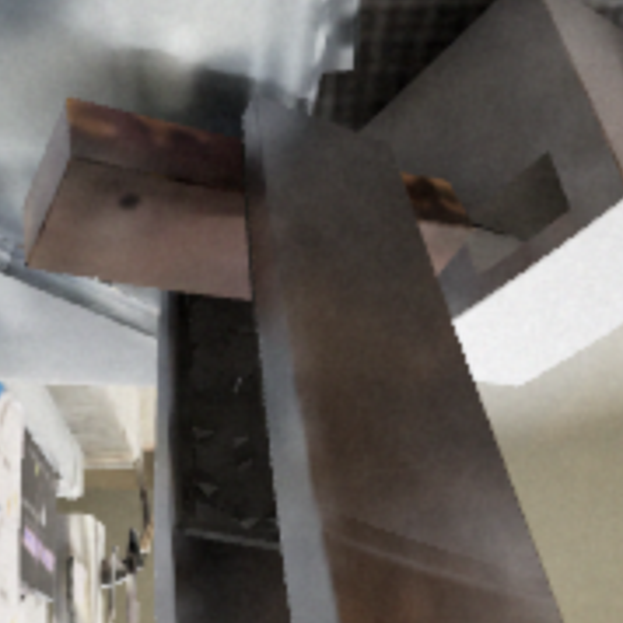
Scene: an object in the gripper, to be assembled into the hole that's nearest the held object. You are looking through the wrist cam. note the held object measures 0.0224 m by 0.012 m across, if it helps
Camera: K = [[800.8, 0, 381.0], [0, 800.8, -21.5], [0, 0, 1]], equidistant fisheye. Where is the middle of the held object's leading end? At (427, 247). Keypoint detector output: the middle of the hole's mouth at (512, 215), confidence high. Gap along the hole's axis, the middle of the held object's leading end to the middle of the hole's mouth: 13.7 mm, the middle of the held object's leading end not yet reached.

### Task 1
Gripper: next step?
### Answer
Swing the object's rear end 8 degrees up in the image, pivoting on its leading end. Roll it 11 degrees clockwise, as seen from its rear end. Move the object 10.3 mm up in the image and 3.7 mm towards the camera. Then guide it straight in.
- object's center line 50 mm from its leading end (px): (157, 207)
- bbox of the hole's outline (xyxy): [460, 150, 570, 277]
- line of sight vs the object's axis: 50 degrees
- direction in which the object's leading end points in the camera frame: [0.79, 0.29, 0.54]
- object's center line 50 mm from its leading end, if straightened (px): (168, 161)
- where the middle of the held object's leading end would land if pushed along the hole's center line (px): (481, 263)
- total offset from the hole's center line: 10.9 mm
